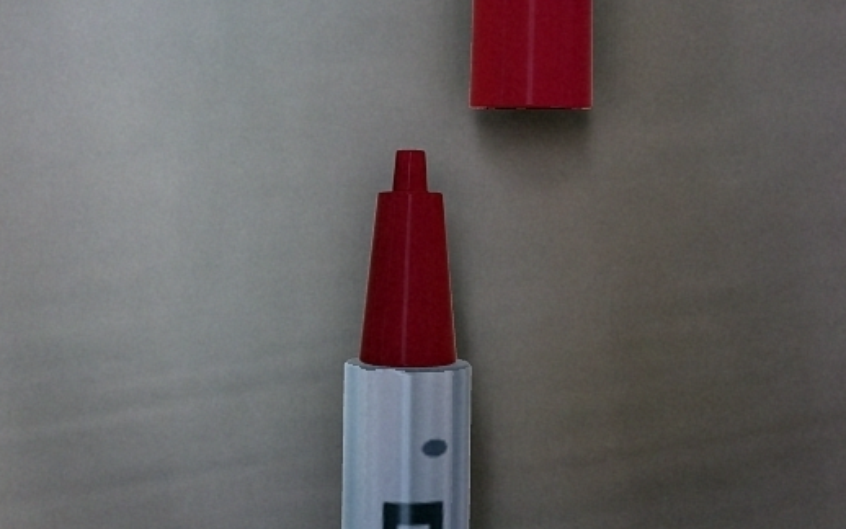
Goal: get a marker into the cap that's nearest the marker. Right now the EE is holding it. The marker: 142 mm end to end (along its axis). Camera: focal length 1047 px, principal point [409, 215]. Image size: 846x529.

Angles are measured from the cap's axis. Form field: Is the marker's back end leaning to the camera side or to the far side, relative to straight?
The back end leans 5.8° to the camera side.
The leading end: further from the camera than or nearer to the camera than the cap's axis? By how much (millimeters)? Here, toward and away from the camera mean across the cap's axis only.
Unclear from this view: somewhere between 22.0 mm nearer and 5.0 mm nearer. A closer look or another angle would help.
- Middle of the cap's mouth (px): [530, 108]
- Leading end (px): [410, 150]
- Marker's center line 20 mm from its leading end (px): [408, 315]
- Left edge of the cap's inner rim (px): [477, 107]
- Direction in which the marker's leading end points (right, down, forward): [0.01, -1.00, 0.02]
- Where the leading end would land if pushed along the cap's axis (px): [410, 105]
